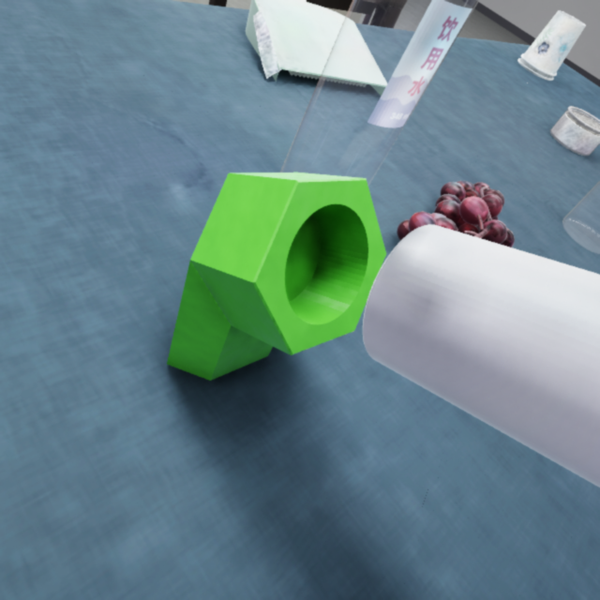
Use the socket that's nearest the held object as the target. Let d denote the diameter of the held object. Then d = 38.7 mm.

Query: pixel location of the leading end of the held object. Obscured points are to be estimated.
(407, 294)
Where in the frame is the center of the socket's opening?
(330, 266)
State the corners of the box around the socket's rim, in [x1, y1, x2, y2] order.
[284, 203, 368, 324]
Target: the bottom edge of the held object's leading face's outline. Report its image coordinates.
(379, 360)
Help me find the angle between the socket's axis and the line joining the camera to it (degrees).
50
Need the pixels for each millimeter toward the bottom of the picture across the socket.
3.1
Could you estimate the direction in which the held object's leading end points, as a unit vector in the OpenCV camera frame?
[-0.70, -0.37, 0.62]
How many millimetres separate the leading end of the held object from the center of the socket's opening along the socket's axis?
34 mm
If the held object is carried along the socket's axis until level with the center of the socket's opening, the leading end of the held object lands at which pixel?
(315, 268)
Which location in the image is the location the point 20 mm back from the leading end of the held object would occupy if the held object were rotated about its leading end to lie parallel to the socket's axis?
(479, 315)
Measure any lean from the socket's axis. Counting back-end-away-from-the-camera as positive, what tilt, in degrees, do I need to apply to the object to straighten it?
-3 degrees
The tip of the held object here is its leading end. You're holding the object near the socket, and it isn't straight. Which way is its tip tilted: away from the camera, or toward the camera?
toward
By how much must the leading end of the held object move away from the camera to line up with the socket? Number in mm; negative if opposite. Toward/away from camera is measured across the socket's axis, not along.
7
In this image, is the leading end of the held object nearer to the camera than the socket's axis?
yes
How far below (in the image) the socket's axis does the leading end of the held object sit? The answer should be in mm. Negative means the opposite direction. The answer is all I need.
2
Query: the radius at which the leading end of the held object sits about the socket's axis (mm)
7
